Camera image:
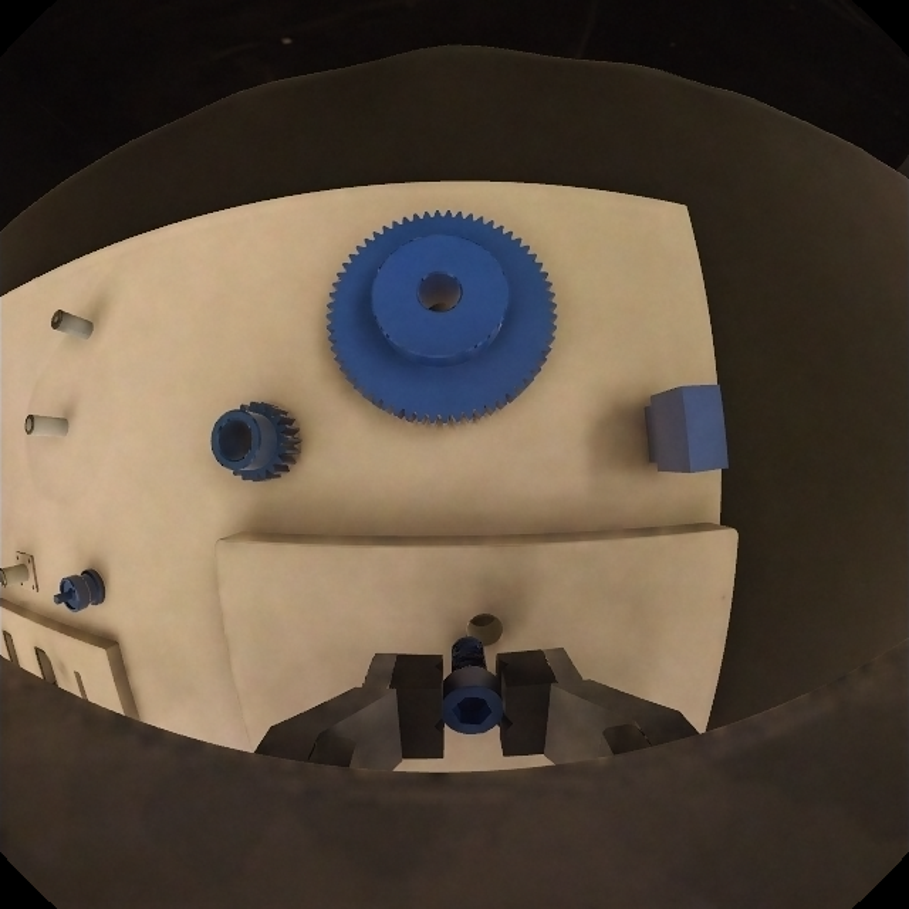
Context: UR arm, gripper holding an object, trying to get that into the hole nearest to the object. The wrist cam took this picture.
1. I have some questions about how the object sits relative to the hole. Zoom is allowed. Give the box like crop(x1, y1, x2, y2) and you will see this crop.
crop(380, 590, 530, 740)
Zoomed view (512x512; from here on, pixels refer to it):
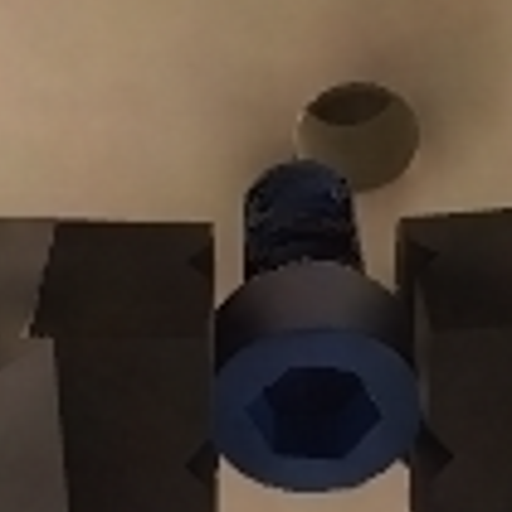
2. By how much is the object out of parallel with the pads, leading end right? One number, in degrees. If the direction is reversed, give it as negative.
1
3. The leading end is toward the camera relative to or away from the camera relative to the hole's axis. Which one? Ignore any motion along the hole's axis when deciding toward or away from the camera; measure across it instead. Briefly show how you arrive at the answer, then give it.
Leading end at (298, 205), hole at (357, 139)
Gap along the axis ≈ 1.7 mm
Pushed straight in, it lands at (297, 195)
Its miss has a component of 48.9 px away from the camera
Scale that way ≈ 11.55 px/mm
Offset = 48.9 / 11.55 = 4.2 mm
Answer: away
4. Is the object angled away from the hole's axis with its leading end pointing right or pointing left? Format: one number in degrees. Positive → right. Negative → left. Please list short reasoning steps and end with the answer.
Leading end at (298, 205)
20 mm back along its center line: (307, 342)
If it were straight, that would be at (307, 339)
The difference has a component of 1.2 px left
At about 16.18 px/mm, that's 1.2 / 16.18 = 0.1 mm
Its back end leans asin(0.1 / 20) = 0° that way
Answer: 0
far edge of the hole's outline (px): (363, 191)
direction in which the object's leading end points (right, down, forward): [0.00, 0.00, 1.00]
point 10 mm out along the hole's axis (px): (367, 195)
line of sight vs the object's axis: 27 degrees
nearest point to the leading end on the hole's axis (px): (358, 148)
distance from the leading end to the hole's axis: 6.5 mm
